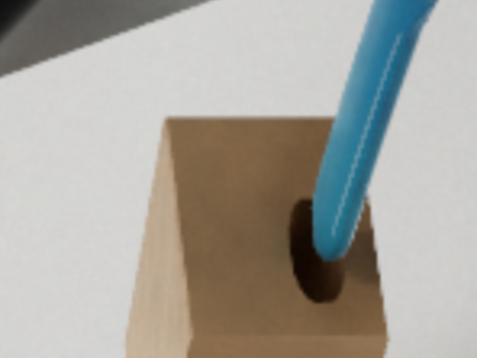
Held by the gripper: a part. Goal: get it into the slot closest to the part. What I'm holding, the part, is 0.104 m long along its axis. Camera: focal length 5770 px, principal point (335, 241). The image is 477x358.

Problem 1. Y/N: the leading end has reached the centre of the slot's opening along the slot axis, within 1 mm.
yes
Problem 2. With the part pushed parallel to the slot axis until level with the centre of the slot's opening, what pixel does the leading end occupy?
(322, 248)
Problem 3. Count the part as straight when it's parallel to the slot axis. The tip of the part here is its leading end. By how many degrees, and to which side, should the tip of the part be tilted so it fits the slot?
3.6° to the right
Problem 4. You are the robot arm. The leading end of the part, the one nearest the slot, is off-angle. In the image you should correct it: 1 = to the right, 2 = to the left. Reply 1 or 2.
1
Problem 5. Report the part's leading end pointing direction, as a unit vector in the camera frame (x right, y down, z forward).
[-0.19, 0.59, 0.78]
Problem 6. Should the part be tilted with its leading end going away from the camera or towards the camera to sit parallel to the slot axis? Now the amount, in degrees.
away, 0.8°
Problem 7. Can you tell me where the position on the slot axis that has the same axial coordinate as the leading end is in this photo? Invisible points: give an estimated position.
(317, 246)
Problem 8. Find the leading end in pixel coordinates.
(322, 244)
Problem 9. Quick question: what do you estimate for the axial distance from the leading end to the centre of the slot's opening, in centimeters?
0.1 cm
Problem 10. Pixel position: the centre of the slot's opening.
(316, 250)
